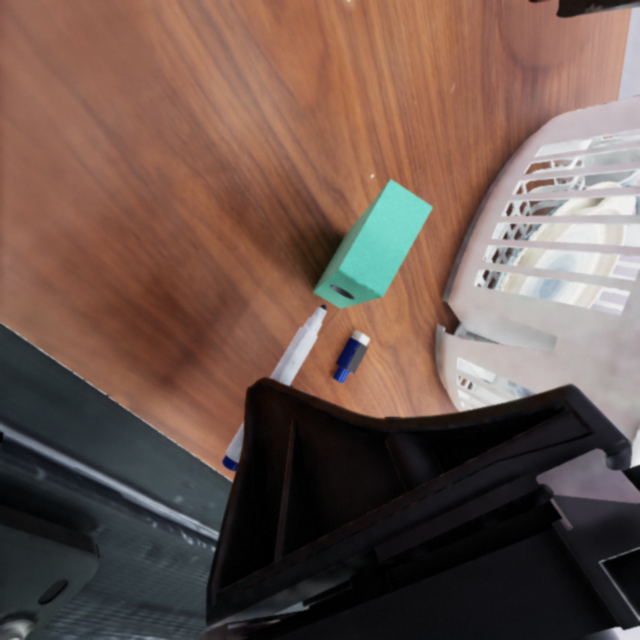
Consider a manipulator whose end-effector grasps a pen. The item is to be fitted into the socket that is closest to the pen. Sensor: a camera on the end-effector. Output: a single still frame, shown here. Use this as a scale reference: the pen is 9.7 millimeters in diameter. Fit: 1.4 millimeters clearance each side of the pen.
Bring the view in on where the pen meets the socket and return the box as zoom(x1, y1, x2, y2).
zoom(270, 260, 390, 380)
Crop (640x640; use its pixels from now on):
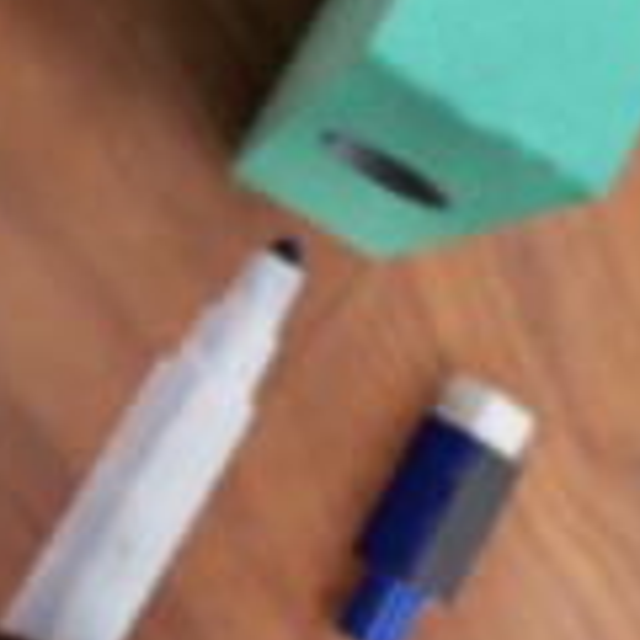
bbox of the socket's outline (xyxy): [328, 137, 444, 206]
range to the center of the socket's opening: 16.5 cm
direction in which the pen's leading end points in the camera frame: [0.50, -0.85, 0.16]
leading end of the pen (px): (292, 241)
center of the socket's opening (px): (386, 172)
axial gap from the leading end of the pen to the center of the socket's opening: 11 mm
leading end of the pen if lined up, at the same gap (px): (329, 270)

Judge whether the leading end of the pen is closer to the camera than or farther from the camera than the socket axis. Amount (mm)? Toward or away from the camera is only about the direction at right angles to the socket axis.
Unclear from this view: somewhere between 10 mm closer and 1 mm farther. I'd look again from closer, or from another side.
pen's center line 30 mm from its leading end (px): (122, 528)
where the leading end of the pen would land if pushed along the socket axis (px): (350, 140)
